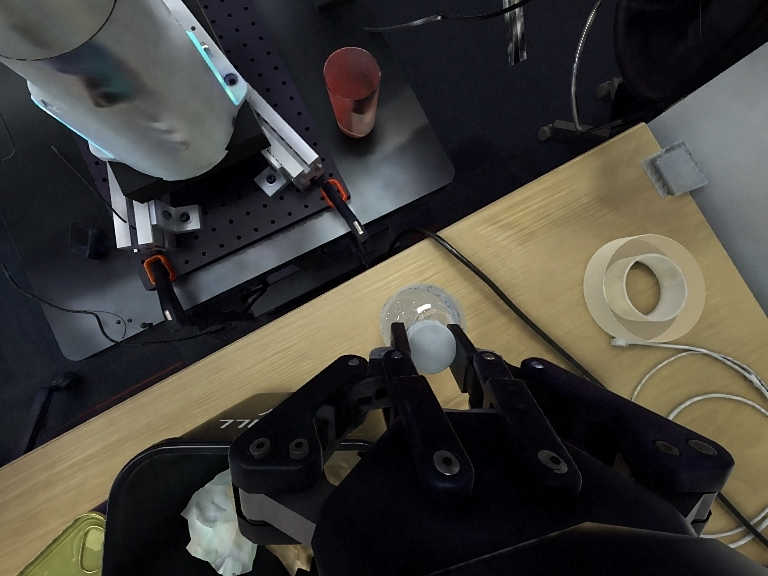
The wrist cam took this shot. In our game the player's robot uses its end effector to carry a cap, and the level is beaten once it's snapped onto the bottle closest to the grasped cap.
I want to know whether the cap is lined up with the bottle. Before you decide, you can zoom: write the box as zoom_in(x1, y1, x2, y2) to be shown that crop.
zoom_in(360, 280, 470, 390)
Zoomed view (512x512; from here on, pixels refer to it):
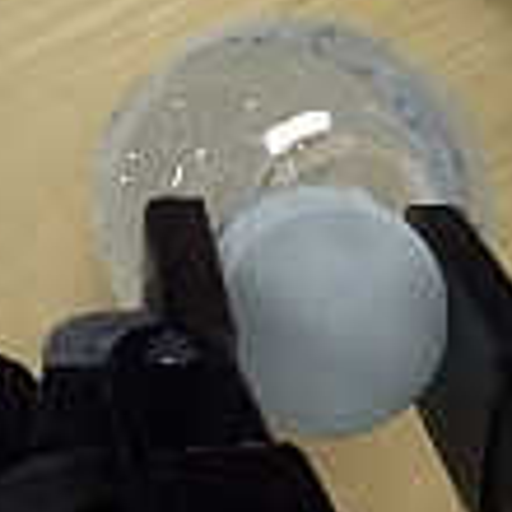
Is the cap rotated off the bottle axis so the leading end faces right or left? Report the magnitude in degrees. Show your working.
Leading end at [310, 298]
10 mm back along its center line: [327, 315]
If it were straight, that would be at [326, 308]
The difference has a component of 0.6 px right
At about 8.78 px/mm, that's 0.6 / 8.78 = 0.1 mm
Its tail end leans asin(0.1 / 10) = 1° that way, so its leading end points left
So: left, 1°
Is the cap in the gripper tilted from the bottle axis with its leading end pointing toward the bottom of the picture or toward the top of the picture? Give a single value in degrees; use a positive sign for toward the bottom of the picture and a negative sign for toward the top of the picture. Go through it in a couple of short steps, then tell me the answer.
Leading end at [310, 298]
10 mm back along its center line: [327, 315]
If it were straight, that would be at [326, 308]
The difference has a component of 6.4 px toward the bottom of the picture
At about 8.95 px/mm, that's 6.4 / 8.95 = 0.7 mm
Its tail end leans asin(0.7 / 10) = 4° that way, so its leading end points toward the top of the picture
So: -4
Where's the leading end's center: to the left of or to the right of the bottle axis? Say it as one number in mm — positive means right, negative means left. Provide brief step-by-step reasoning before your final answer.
Leading end at [310, 298], bottle at [356, 227]
Gap along the axis ≈ 8.3 mm
Pushed straight on, it lands at [298, 290]
Its miss has a component of 58.7 px left
Scale that way ≈ 7.81 px/mm
Offset = 58.7 / 7.81 = 7.5 mm
So: -7.5
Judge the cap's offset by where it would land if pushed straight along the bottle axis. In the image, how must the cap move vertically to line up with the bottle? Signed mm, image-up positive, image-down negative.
+7.8 mm
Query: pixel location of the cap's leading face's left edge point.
[192, 298]
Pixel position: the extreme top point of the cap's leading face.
[311, 179]
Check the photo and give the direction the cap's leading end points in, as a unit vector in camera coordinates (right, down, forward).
[-0.04, 0.00, 1.00]
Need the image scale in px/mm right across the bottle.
7.8
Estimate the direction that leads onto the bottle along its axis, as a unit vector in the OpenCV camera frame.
[-0.03, 0.08, 1.00]
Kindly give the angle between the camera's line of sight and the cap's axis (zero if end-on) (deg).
15°
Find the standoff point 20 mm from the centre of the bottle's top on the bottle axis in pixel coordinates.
[395, 239]
